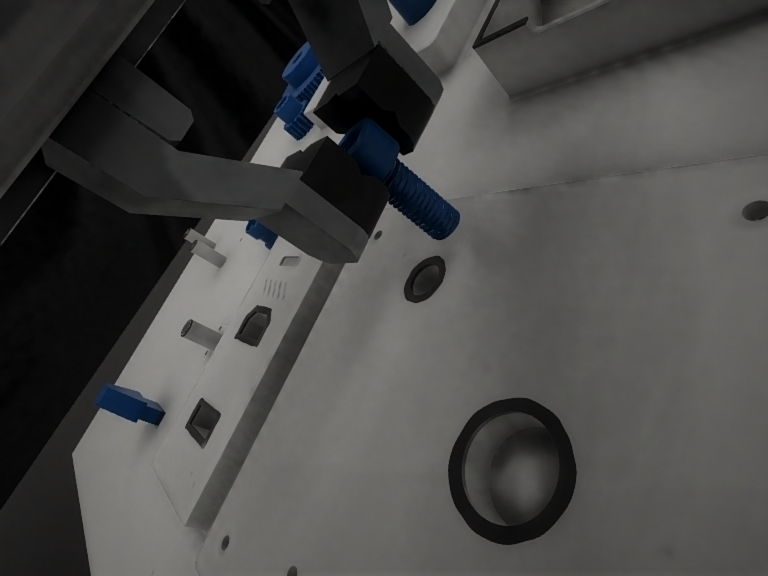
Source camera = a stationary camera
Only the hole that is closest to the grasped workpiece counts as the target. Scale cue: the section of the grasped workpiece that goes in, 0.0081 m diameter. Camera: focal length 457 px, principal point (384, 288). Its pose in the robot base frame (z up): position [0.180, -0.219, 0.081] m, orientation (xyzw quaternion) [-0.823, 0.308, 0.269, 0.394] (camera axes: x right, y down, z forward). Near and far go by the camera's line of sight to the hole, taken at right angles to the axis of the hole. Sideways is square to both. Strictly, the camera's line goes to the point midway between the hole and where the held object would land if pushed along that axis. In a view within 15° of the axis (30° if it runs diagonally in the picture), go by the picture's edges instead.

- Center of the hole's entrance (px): (424, 279)
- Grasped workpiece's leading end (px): (446, 225)
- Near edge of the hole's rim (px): (432, 287)
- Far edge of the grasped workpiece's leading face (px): (438, 220)
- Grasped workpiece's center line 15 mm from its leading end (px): (397, 185)
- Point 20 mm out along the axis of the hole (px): (365, 233)
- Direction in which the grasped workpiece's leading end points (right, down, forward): [0.73, 0.49, 0.47]
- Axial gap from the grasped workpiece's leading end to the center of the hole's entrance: 8 mm
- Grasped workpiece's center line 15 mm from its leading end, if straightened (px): (401, 184)
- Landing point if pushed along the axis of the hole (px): (466, 244)
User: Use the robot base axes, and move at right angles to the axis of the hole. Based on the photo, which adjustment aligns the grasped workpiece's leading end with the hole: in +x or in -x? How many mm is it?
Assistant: 13 mm -x
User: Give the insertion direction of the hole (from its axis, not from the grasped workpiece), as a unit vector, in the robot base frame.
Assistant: [0.00, 0.00, -1.00]
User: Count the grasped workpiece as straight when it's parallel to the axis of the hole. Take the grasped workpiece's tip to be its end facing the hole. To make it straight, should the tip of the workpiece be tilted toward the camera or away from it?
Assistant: The tip should be tilted 5° away from the camera.
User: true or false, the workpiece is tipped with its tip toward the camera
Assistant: true
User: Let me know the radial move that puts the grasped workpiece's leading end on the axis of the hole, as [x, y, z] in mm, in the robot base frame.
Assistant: [-12.8, 2.5, 0.0]
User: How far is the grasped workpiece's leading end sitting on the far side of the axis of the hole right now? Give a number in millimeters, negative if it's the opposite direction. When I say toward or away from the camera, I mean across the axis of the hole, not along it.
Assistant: -4
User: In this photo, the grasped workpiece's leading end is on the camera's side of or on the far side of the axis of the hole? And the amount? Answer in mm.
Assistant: 4 mm to the camera's side
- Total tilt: 5°
